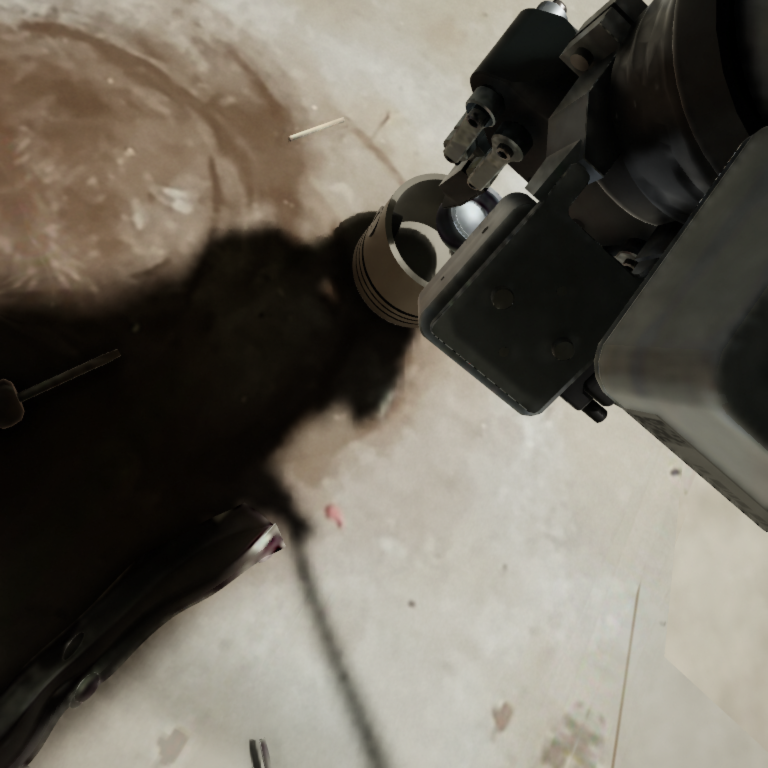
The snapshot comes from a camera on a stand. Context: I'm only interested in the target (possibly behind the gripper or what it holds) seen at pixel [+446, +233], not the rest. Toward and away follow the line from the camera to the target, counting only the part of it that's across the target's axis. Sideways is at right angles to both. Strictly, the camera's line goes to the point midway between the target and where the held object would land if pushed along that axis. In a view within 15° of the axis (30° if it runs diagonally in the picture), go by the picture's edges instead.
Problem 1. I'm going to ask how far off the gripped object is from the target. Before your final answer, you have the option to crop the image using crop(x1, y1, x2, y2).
crop(290, 80, 540, 330)
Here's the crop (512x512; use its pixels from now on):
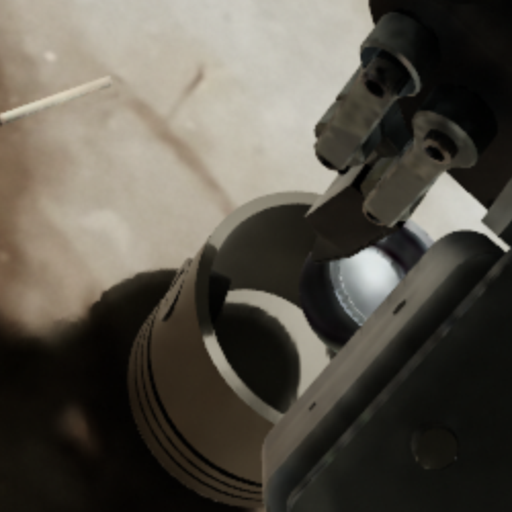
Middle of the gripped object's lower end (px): (356, 299)
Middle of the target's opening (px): (321, 314)
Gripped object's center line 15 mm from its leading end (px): (389, 274)
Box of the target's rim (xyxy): [207, 203, 428, 428]
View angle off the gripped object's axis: 36°
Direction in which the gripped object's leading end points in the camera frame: [-0.38, 0.16, 0.91]
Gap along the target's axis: 5.2 mm
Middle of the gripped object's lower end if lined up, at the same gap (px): (331, 304)
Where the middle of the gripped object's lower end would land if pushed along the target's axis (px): (345, 309)

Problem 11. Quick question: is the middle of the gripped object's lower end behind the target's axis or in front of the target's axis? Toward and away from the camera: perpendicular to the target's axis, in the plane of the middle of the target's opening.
Behind

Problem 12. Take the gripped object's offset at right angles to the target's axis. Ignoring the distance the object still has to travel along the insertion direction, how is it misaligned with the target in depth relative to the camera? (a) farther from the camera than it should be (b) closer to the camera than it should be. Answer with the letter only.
a

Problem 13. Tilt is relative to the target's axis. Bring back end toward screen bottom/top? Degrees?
Toward screen top, 4°

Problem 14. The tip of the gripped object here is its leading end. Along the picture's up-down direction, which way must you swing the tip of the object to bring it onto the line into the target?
Downward
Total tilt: 4°
